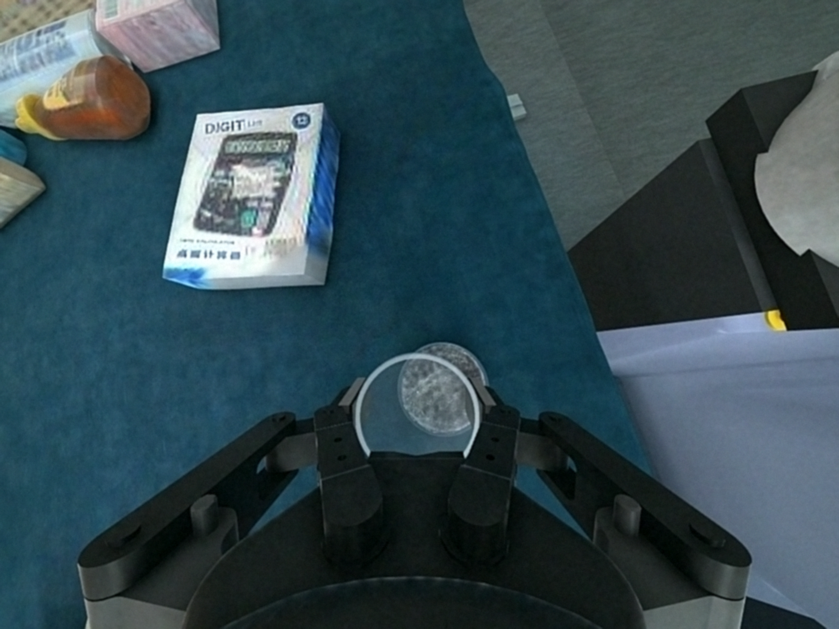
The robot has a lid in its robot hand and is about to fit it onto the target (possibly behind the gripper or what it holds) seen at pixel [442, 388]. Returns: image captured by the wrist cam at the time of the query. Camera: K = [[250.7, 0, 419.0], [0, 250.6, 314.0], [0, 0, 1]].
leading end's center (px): (417,411)
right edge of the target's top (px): (489,389)
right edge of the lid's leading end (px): (476,411)
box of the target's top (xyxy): [397, 342, 489, 436]
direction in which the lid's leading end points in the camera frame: [0.00, 0.06, 1.00]
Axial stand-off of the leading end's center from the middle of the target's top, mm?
Can't tell exactly when looking along the axis: probably 30 to 47 mm. A side view would settle it.
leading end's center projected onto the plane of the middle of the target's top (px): (424,398)
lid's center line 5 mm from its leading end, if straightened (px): (416,414)
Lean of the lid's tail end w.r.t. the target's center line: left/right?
right
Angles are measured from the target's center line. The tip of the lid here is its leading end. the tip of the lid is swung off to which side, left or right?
left
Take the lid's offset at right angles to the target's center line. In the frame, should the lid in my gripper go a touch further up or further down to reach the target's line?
up
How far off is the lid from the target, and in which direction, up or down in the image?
6.6 mm down
